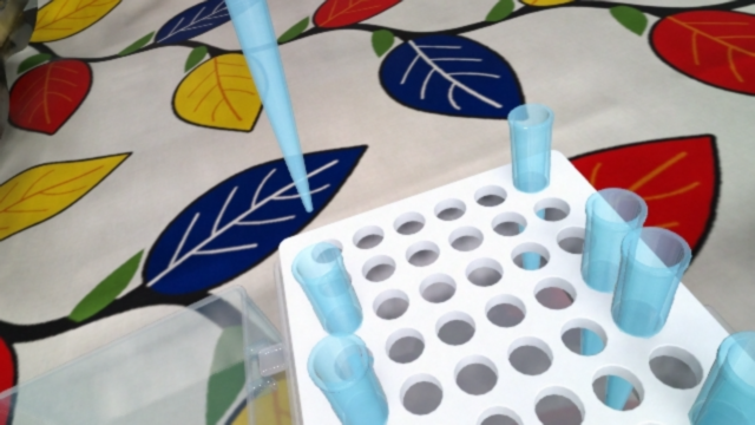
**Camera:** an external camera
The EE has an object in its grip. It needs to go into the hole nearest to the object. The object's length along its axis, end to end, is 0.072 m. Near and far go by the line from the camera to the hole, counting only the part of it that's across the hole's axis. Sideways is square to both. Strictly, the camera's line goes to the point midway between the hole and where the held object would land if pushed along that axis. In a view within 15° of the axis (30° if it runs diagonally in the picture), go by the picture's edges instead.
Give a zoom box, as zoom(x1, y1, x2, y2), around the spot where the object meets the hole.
zoom(170, 70, 440, 340)
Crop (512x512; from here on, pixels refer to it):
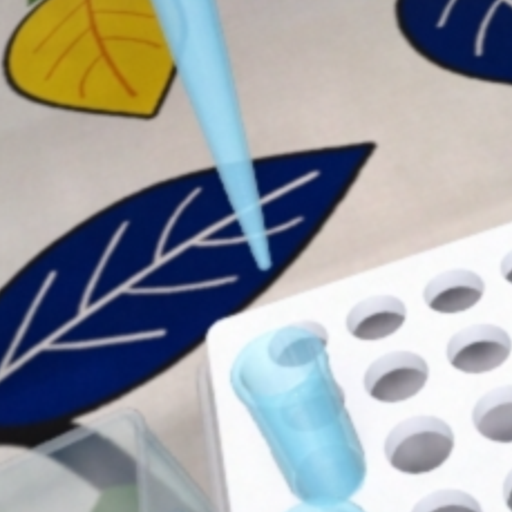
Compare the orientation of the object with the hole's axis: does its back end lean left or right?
right
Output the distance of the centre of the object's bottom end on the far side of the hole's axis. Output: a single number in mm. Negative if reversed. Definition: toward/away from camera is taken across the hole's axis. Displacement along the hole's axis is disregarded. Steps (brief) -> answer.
Leading end at (265, 265), hole at (297, 341)
Gap along the axis ≈ 12.6 mm
Pushed straight in, it lands at (294, 333)
Its miss has a component of 8.8 px away from the camera
Scale that way ≈ 5.52 px/mm
Offset = 8.8 / 5.52 = 1.6 mm
Final answer: 1.6
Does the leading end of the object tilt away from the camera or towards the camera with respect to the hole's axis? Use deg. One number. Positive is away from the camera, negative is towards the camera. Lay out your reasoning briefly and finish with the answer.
If it were straight, the object would be seen about 49° from end-on
It's seen about 57° from end-on
Its back end leans 57 - 49 = 8° away from the camera, so its leading end points towards the camera
Final answer: -8
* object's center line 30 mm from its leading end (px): (192, 29)
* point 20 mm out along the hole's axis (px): (248, 229)
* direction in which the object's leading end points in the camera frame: [0.17, 0.80, 0.58]
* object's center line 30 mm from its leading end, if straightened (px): (172, 52)
